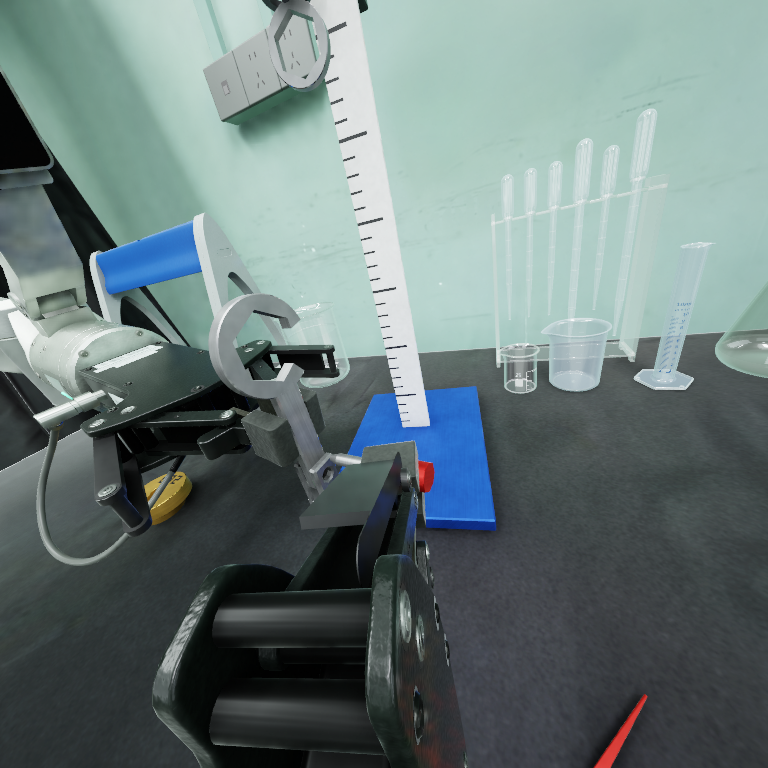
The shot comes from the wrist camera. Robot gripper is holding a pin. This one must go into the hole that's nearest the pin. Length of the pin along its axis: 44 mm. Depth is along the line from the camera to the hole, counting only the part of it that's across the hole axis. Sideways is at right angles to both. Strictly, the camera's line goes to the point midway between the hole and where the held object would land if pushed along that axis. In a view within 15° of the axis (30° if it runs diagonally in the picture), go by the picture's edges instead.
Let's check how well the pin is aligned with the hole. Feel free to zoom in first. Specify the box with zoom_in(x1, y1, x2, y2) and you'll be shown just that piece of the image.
zoom_in(290, 400, 390, 500)
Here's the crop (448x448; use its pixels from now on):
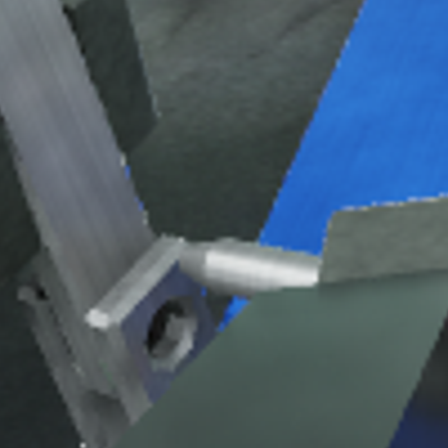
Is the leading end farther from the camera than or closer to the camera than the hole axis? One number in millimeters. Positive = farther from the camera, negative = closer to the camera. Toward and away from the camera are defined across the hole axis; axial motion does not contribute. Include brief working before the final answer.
Leading end at (185, 258), hole at (171, 331)
Gap along the axis ≈ 2.0 mm
Pushed straight in, it lands at (170, 253)
Its miss has a component of 27.2 px closer to the camera
Scale that way ≈ 6.57 px/mm
Offset = 27.2 / 6.57 = 4.1 mm
Final answer: -4.1
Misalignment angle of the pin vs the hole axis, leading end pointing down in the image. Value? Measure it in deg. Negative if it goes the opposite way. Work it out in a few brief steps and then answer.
Leading end at (185, 258)
10 mm back along its center line: (271, 275)
If it were straight, that would be at (269, 283)
The difference has a component of 8.2 px up in the image
At about 11.58 px/mm, that's 8.2 / 11.58 = 0.7 mm
Its back end leans asin(0.7 / 10) = 4° that way, so its leading end points down in the image
Final answer: +4
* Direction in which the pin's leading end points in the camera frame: [-0.86, -0.03, 0.50]
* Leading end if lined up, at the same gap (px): (186, 337)
